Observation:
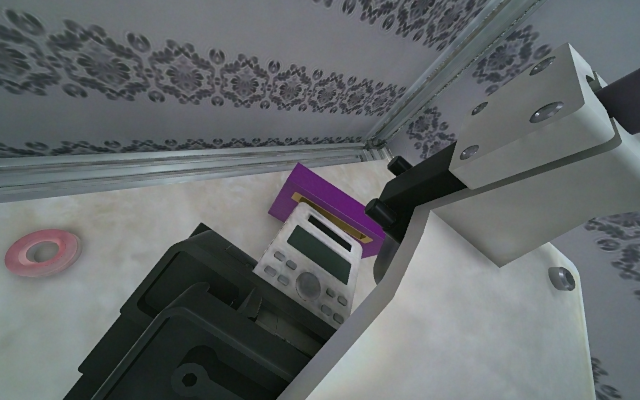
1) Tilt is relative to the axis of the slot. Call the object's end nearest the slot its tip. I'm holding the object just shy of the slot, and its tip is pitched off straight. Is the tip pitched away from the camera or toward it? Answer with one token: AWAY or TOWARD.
AWAY
